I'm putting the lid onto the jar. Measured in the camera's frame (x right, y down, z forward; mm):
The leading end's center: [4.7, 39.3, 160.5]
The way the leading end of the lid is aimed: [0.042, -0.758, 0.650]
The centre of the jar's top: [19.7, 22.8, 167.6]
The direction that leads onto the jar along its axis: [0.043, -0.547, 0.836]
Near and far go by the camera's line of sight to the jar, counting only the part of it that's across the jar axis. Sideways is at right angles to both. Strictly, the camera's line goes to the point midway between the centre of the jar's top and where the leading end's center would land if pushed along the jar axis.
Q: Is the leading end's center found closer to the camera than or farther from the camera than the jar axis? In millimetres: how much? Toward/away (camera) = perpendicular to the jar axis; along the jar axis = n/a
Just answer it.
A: 9 mm farther
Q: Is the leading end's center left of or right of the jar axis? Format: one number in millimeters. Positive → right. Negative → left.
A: -15
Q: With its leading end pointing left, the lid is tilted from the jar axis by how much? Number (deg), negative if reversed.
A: -1
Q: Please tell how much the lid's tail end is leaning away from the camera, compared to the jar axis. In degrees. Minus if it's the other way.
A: 16
